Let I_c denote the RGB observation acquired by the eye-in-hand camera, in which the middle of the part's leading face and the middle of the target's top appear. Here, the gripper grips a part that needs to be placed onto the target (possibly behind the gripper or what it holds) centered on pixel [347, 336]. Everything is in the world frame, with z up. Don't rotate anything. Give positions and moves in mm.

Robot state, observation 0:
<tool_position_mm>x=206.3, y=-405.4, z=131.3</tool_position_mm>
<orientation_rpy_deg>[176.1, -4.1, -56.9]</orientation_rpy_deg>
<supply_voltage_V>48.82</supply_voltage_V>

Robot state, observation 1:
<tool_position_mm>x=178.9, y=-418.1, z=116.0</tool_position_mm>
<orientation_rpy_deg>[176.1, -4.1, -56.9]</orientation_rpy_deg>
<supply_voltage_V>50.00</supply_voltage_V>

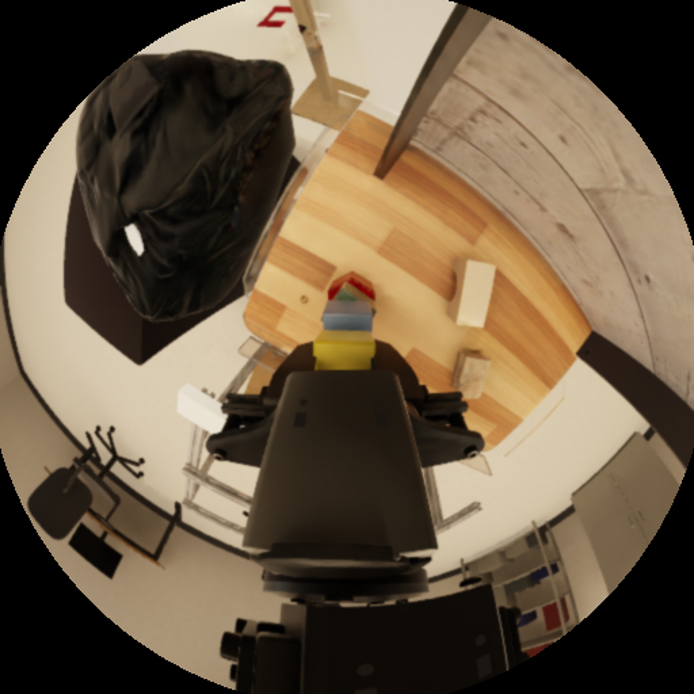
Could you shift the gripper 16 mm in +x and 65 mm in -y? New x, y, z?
x=194.9, y=-483.1, z=116.0
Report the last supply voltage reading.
50.00 V
